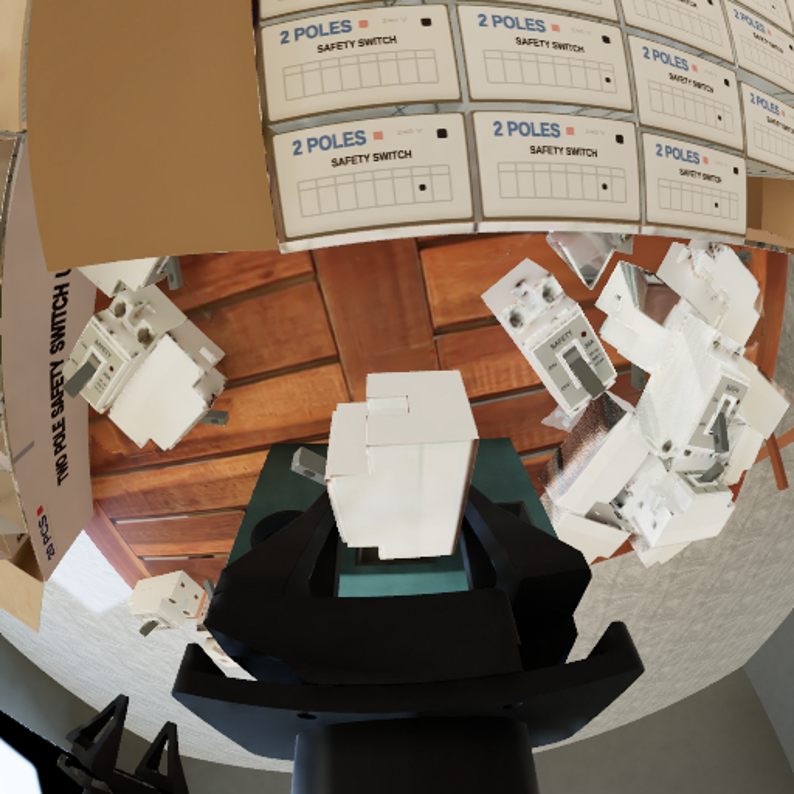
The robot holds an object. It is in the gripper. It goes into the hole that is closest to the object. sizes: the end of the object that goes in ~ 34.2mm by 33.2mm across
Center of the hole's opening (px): (394, 534)
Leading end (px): (414, 525)
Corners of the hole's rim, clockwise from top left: (360, 511), (425, 509), (432, 560), (358, 562)
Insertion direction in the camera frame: [0.01, 0.89, 0.45]
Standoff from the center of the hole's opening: 8.9 mm
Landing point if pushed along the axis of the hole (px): (414, 538)
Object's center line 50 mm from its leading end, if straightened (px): (416, 436)

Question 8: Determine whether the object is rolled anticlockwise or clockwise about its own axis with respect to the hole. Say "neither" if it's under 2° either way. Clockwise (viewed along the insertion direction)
neither

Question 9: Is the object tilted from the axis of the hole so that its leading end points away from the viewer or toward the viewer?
Away

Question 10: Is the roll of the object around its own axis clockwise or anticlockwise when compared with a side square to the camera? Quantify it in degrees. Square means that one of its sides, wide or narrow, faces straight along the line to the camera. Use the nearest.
Anticlockwise, 4.9°

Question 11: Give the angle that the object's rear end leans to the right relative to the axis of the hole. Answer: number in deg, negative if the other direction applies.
-0.7

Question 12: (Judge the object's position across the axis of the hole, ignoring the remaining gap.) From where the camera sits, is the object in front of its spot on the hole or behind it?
in front
